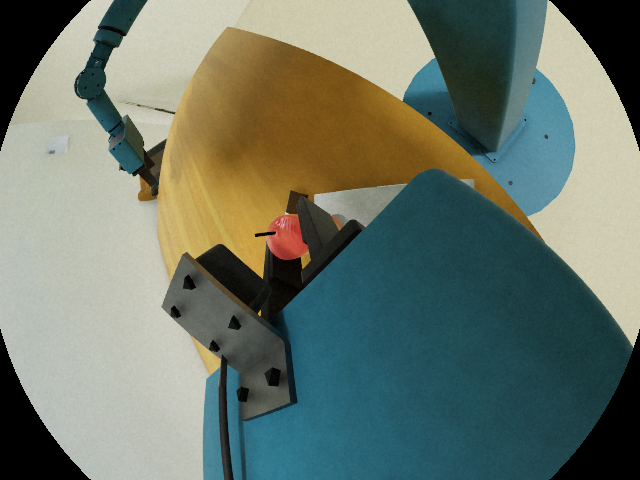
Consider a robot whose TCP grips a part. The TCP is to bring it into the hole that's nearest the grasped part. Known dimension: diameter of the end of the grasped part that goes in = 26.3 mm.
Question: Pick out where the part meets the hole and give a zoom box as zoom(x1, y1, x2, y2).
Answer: zoom(190, 140, 390, 340)
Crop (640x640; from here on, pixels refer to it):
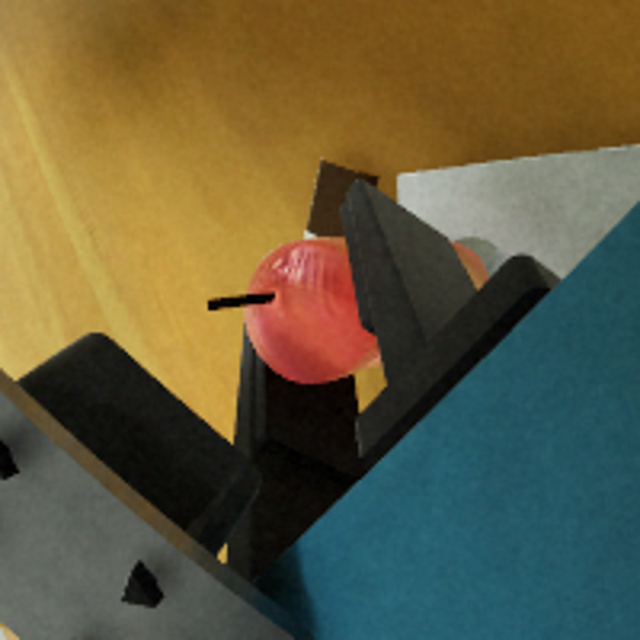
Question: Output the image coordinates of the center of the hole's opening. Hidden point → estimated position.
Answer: [471, 288]
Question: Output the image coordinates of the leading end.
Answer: [444, 290]
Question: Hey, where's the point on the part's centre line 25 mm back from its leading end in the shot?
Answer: [406, 295]
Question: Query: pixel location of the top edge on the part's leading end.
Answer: [439, 240]
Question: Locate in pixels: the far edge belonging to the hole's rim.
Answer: [430, 292]
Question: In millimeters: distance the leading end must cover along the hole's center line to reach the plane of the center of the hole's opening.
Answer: 3 mm
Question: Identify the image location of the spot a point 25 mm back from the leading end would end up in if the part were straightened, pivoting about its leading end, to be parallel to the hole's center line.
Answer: [382, 296]
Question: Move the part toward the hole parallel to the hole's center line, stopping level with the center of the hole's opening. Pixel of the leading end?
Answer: [452, 289]
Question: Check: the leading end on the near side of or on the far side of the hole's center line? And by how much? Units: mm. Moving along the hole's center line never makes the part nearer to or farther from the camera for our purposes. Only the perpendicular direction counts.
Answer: 6 mm to the far side
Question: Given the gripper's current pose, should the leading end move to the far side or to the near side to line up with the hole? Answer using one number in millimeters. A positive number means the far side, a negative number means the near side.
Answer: -6
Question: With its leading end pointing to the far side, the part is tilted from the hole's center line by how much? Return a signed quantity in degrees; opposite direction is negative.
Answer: 15
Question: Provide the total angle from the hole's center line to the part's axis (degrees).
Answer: 15
